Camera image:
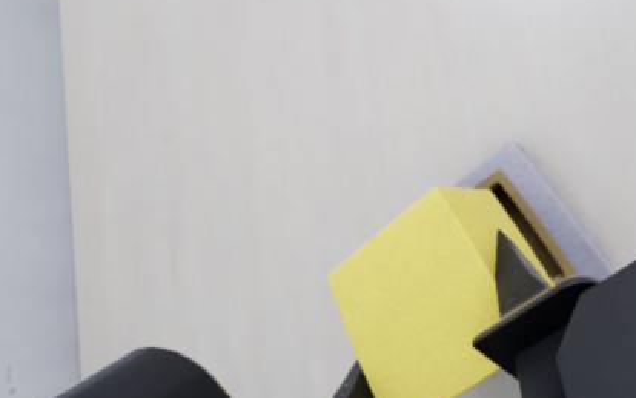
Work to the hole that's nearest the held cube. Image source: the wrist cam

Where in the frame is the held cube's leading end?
(476, 272)
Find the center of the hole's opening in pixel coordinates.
(486, 259)
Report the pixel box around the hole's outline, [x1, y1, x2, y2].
[414, 180, 568, 339]
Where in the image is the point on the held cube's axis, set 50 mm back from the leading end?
(428, 302)
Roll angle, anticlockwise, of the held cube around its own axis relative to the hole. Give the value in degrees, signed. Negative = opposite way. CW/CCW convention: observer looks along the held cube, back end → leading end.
0
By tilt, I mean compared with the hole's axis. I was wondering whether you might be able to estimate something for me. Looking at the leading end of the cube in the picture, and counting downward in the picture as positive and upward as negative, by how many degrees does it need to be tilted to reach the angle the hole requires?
-3°
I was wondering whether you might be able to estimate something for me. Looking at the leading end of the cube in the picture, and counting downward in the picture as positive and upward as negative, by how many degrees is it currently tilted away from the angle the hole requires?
+3°
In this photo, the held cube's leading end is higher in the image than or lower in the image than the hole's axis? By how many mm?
Lower, 2.8 mm
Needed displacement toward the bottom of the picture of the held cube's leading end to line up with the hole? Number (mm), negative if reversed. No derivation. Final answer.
-2.8
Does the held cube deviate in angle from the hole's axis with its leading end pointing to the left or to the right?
Right
